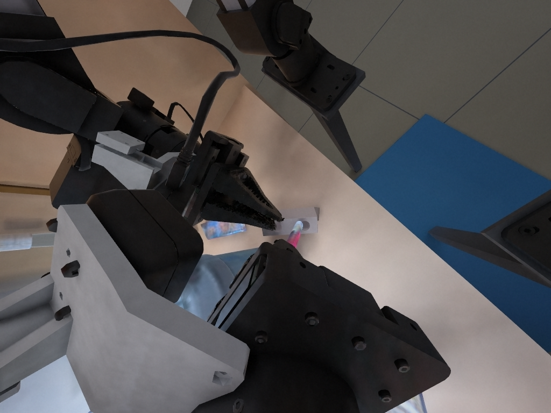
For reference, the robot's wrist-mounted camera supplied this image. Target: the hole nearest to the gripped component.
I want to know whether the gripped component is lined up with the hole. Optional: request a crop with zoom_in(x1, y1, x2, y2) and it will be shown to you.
zoom_in(240, 170, 340, 270)
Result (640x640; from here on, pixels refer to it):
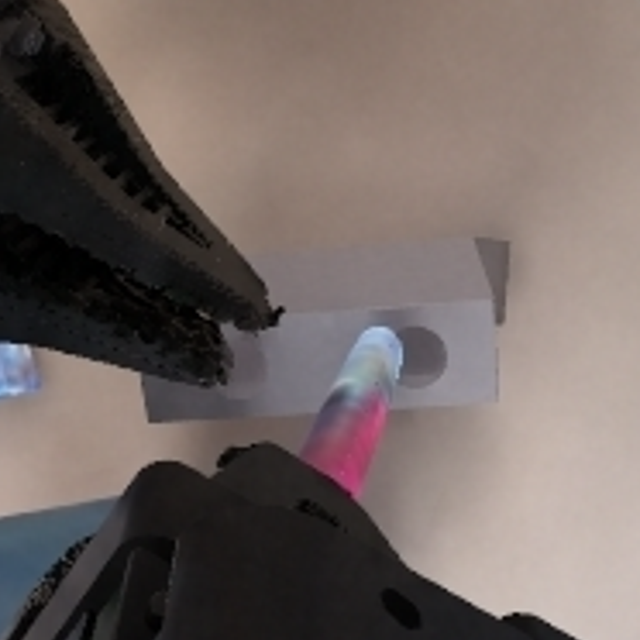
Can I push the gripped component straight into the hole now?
No. Tilt the gripped component's back end 8° right and 7° away from the camera, pivoting on its leading end. Shift the gripped component 5.9 mm right and 6.3 mm away from the camera. Then push it straight in.
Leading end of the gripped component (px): (385, 336)
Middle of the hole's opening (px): (415, 357)
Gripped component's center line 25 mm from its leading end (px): (370, 374)
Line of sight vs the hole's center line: 25°
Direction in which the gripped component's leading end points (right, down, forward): [0.26, -0.21, 0.94]
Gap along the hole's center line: 0.7 mm
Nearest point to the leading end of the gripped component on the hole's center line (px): (415, 359)
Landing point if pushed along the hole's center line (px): (385, 335)
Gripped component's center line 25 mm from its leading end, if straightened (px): (390, 387)
